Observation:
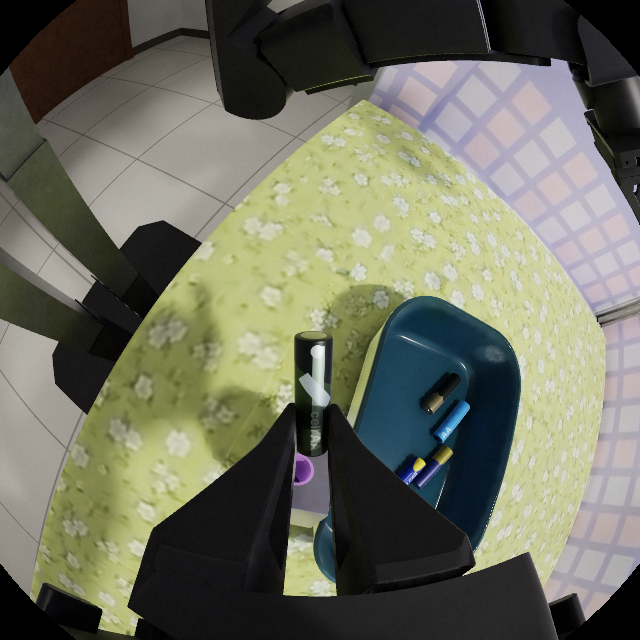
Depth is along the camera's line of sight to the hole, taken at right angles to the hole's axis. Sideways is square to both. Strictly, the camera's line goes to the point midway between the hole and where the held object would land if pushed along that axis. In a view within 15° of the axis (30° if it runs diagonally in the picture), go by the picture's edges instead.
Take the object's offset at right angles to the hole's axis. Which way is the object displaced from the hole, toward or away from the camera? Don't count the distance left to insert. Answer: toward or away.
toward

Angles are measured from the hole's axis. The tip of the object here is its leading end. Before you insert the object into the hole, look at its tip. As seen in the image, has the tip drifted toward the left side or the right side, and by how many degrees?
The right side, 21 degrees

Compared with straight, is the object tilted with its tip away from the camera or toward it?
It's tilted with its tip toward the camera.

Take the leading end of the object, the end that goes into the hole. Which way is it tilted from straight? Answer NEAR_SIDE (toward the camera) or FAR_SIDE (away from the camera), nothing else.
NEAR_SIDE
